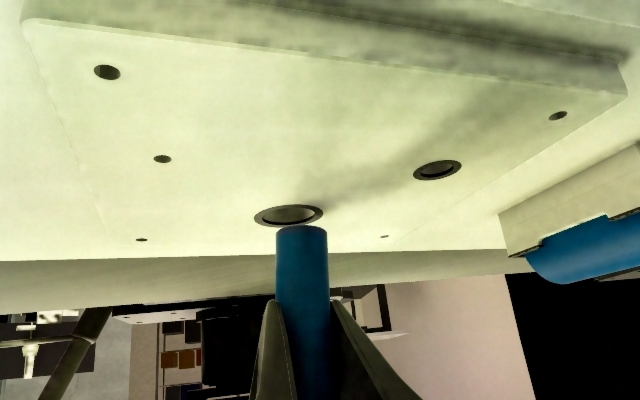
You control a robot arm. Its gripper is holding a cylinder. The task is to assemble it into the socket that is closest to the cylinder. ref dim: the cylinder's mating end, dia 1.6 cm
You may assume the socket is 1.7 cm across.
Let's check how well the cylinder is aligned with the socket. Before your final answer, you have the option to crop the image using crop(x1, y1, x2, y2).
crop(150, 130, 420, 400)
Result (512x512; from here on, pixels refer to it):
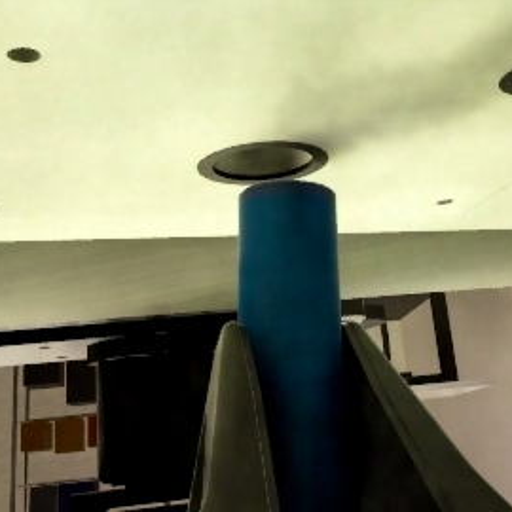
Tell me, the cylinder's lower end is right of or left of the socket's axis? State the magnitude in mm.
right, 4 mm
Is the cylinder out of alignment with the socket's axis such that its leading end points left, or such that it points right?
right
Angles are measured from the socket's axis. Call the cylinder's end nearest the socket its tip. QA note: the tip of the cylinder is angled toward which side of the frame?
Right
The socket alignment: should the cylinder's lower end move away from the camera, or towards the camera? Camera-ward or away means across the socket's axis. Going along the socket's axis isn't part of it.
away
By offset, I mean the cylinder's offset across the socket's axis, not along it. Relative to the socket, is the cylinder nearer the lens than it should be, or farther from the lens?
Nearer
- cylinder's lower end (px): [287, 194]
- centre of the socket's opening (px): [263, 164]
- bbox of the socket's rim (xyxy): [212, 147, 312, 180]
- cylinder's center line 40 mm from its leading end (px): [291, 456]
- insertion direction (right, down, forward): [-0.10, -0.93, 0.35]
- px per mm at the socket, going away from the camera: 1.9
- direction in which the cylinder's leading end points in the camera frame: [-0.03, -0.93, 0.37]
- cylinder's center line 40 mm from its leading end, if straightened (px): [311, 454]
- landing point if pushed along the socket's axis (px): [283, 157]
